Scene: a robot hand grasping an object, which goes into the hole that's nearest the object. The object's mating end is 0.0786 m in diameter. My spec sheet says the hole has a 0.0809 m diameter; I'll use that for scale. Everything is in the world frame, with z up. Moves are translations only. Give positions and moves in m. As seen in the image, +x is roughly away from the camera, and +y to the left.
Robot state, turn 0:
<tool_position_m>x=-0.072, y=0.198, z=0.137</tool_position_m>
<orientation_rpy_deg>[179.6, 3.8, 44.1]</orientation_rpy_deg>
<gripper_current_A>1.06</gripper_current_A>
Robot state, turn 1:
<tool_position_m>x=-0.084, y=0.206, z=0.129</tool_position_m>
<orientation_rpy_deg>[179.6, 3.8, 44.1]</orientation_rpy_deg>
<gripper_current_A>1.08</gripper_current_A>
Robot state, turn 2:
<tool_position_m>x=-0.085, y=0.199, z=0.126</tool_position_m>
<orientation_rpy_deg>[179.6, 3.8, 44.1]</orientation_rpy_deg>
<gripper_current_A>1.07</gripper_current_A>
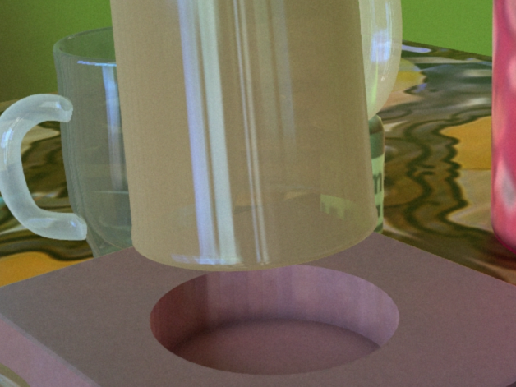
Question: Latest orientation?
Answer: [179.6, 3.8, 44.1]
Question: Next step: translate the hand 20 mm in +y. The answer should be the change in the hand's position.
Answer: x=0.000, y=0.020, z=0.000
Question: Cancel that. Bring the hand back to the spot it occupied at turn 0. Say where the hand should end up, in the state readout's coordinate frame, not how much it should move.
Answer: x=-0.072, y=0.198, z=0.137
